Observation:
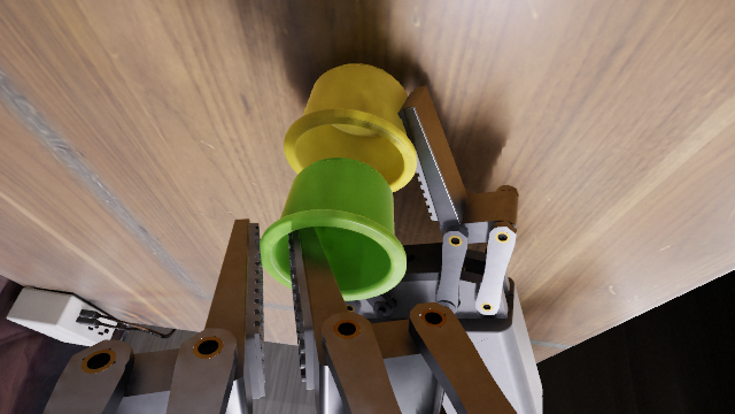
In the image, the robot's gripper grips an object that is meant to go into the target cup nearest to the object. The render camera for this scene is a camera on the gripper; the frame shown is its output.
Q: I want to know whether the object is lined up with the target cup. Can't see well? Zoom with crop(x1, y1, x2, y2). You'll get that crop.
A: crop(210, 90, 450, 330)
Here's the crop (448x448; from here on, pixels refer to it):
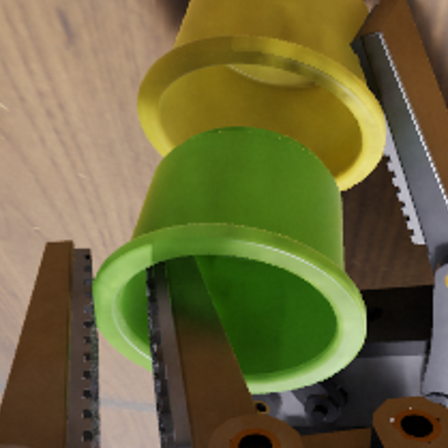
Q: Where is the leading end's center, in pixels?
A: [248, 189]
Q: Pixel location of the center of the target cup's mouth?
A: [259, 135]
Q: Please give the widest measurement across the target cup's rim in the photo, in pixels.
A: 205 px
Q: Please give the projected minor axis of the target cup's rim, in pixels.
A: 120 px
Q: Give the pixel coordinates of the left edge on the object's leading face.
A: [162, 175]
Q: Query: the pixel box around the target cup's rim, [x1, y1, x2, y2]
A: [158, 65, 362, 190]
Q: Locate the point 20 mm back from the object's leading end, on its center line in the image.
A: [236, 264]
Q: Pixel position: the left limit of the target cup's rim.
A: [156, 116]
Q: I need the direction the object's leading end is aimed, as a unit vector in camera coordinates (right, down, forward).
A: [0.07, -0.75, 0.66]
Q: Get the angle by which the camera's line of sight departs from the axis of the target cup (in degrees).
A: 54 deg
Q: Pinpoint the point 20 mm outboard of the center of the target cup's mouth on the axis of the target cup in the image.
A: [245, 212]
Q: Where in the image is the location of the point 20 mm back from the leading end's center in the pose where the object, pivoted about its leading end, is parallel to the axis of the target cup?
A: [232, 274]
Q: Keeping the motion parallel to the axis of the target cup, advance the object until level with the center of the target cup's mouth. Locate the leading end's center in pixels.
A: [257, 135]
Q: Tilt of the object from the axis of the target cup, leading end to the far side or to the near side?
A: far side
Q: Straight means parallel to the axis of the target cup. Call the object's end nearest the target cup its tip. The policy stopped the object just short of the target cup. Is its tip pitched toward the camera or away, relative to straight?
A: Its tip is pitched away from the camera.
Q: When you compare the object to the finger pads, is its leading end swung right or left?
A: right
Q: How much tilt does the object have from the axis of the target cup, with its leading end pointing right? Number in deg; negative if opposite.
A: -1
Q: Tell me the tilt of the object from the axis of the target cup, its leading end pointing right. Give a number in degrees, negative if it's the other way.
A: -1
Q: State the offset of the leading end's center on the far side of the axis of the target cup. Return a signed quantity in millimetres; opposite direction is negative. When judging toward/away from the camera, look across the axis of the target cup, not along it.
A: 0.4
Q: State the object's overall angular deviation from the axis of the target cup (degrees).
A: 11 deg
